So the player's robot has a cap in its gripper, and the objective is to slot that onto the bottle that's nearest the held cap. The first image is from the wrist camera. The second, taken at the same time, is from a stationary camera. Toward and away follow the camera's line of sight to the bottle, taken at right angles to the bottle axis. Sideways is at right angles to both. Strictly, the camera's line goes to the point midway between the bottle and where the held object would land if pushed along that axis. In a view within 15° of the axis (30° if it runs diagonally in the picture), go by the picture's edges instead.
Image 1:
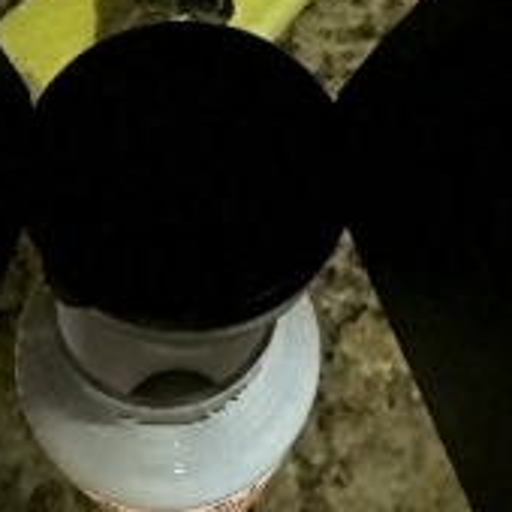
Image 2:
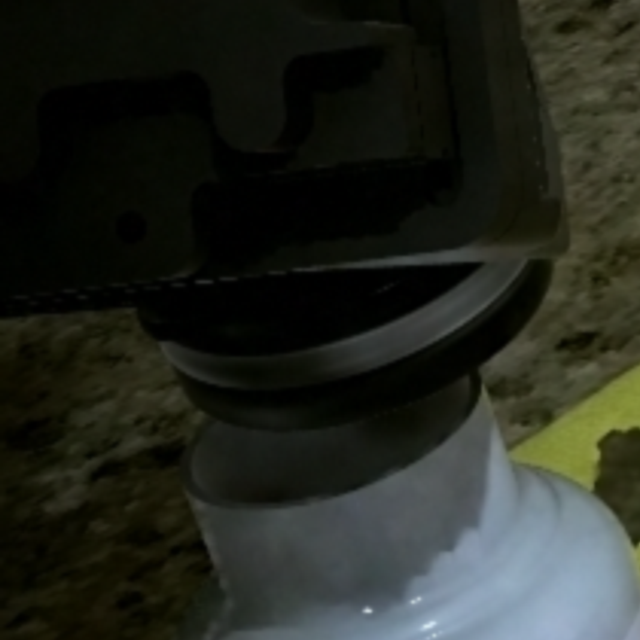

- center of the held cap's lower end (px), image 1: (186, 199)
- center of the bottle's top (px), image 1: (164, 289)
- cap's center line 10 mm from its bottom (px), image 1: (187, 169)
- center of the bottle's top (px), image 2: (330, 424)
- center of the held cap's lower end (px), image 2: (367, 313)
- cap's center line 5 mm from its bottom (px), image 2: (351, 274)
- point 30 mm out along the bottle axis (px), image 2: (235, 166)
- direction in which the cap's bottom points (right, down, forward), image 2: [0.20, 0.80, 0.56]
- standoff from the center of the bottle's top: 7 mm
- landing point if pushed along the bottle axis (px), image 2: (387, 369)
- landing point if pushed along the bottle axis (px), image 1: (187, 221)

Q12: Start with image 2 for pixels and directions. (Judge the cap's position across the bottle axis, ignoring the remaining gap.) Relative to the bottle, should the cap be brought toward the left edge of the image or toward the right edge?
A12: It should be brought toward the left edge.

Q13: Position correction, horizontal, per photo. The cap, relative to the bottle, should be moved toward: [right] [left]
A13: Left

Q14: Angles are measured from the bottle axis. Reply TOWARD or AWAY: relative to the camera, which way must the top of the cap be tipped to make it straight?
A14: AWAY

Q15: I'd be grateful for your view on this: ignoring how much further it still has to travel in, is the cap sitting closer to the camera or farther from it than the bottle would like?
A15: farther

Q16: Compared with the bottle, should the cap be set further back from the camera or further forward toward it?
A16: Further forward

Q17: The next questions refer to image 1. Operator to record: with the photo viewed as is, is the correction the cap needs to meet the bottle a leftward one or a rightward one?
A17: Leftward

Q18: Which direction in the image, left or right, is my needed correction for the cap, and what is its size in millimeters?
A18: Left, 4 mm
